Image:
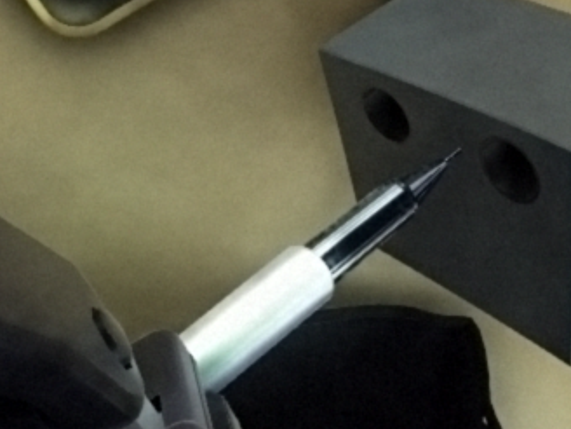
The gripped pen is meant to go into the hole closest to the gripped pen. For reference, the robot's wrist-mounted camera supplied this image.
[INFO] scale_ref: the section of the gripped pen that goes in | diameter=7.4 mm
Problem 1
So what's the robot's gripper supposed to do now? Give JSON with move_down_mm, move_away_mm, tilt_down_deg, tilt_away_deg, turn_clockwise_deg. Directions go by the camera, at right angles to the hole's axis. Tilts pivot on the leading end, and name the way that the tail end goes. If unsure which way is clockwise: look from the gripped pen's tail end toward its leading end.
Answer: {"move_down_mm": 7.4, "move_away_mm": -4.2, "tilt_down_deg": -1, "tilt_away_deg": 1, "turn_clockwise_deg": 0}
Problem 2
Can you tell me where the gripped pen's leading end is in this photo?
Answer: [459, 150]
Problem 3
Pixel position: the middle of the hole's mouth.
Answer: [509, 170]
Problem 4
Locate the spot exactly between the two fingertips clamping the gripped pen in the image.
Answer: [137, 411]
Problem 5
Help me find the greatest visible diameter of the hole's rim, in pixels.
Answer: 71 px
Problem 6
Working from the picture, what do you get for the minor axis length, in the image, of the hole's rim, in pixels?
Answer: 41 px
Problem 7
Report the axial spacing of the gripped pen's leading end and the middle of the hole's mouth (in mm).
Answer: 2 mm
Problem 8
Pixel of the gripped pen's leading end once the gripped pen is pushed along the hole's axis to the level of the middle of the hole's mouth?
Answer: [468, 143]
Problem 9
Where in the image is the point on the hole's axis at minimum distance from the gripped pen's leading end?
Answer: [500, 177]
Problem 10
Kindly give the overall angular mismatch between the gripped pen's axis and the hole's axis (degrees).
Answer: 2°
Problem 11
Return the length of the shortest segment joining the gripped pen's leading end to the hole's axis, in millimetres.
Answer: 9 mm
